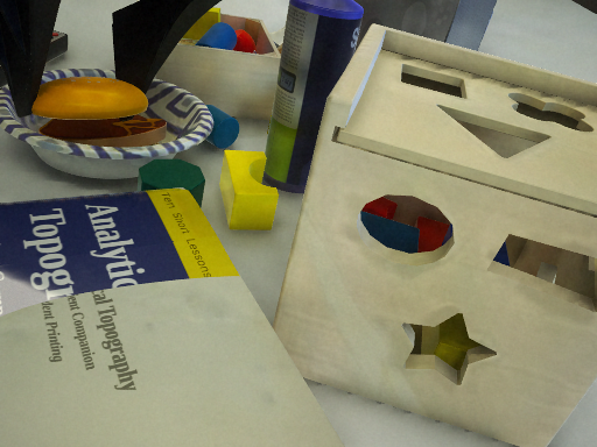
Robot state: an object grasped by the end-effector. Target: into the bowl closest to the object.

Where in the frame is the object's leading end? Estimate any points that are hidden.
[89, 111]

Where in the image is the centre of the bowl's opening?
[108, 104]

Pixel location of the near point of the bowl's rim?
[109, 147]

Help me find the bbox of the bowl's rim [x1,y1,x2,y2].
[7, 71, 201, 146]

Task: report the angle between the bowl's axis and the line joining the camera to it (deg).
67

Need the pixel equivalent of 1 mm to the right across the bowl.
1.5

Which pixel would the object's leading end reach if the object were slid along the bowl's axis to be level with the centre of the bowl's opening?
[89, 128]

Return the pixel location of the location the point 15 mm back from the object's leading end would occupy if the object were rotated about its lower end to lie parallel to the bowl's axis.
[88, 89]

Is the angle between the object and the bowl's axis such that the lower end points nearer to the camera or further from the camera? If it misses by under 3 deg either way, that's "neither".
nearer

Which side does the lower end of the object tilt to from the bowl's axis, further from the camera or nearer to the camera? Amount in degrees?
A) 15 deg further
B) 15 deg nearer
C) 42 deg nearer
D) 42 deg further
B

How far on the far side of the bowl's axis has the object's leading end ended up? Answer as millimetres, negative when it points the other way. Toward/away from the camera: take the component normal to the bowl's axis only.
-41.4

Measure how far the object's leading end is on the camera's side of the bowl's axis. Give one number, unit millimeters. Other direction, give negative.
41.4

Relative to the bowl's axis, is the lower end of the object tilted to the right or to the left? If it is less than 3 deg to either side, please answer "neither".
right

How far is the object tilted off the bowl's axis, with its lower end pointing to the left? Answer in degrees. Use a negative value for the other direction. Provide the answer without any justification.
-5

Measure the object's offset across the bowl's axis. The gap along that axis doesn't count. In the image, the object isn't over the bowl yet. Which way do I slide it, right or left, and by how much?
Right, 12.6 mm

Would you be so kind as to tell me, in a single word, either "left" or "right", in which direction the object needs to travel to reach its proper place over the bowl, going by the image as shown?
right
